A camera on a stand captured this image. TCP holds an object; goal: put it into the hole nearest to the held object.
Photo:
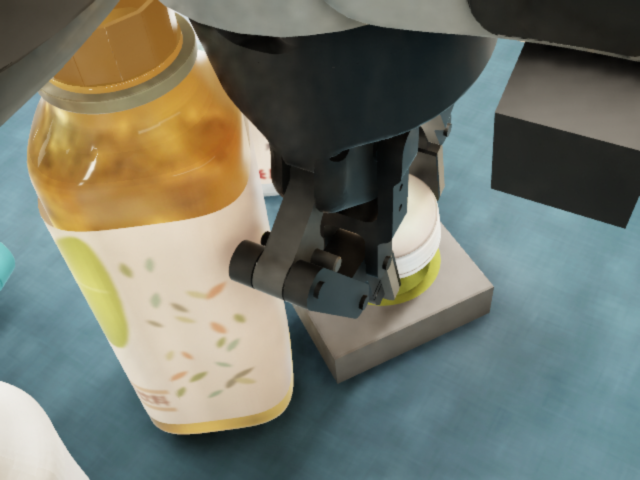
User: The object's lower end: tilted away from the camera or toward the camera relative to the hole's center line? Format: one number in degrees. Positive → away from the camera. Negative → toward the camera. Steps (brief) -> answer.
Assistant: Lower end at (390, 234)
10 mm back along its center line: (388, 223)
If it were straight, that would be at (390, 217)
The difference has a component of 4.7 px toward the camera
At about 1.85 px/mm, that's 4.7 / 1.85 = 2.5 mm
Its upper end leans asin(2.5 / 10) = 14° that way, so its lower end points away from the camera
Answer: 14
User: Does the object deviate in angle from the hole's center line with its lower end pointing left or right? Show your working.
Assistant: Lower end at (390, 234)
10 mm back along its center line: (388, 223)
If it were straight, that would be at (390, 217)
The difference has a component of 2.3 px left
At about 2.5 px/mm, that's 2.3 / 2.5 = 0.9 mm
Its upper end leans asin(0.9 / 10) = 5° that way, so its lower end points right
Answer: Right
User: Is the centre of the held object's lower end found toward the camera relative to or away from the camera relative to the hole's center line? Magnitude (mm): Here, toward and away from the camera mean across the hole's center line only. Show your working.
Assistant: Lower end at (390, 234), hole at (381, 258)
Gap along the axis ≈ 18.2 mm
Pushed straight in, it lands at (391, 261)
Its miss has a component of 3.7 px toward the camera
Scale that way ≈ 1.8 px/mm
Offset = 3.7 / 1.8 = 2.1 mm
Answer: Toward, 2.1 mm
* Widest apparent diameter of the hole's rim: 96 px
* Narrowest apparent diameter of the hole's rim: 74 px
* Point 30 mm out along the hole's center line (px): (380, 211)
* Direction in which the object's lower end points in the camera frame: [0.18, 0.43, 0.88]
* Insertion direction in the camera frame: [0.08, 0.65, 0.76]
